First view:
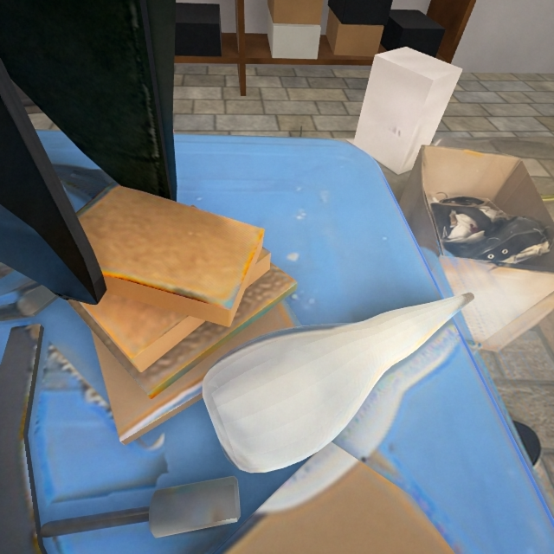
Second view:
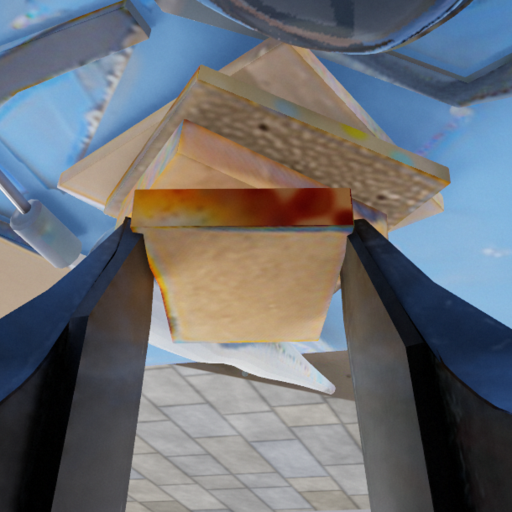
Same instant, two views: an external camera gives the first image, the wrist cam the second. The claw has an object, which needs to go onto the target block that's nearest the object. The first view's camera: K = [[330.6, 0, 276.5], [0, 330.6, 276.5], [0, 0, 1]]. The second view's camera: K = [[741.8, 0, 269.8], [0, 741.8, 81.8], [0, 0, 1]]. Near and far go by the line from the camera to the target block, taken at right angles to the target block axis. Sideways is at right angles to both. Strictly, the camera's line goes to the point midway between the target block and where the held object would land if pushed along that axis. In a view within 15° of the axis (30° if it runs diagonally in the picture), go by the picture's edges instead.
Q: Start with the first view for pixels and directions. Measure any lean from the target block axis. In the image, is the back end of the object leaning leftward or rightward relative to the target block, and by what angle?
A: Rightward, 6°
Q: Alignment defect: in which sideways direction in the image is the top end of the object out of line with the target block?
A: Right
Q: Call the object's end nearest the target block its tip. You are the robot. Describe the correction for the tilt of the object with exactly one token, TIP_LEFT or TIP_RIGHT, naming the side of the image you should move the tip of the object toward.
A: TIP_RIGHT
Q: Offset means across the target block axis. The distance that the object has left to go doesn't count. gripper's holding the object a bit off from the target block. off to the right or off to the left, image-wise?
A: to the left
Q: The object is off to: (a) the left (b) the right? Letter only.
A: a
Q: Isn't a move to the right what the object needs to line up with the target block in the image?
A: Yes
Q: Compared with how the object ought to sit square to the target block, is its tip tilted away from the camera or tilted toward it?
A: Toward it
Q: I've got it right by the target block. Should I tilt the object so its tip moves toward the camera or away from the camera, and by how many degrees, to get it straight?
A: Tip away from the camera, 2°
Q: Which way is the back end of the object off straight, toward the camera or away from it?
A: Away from the camera, by 2°.
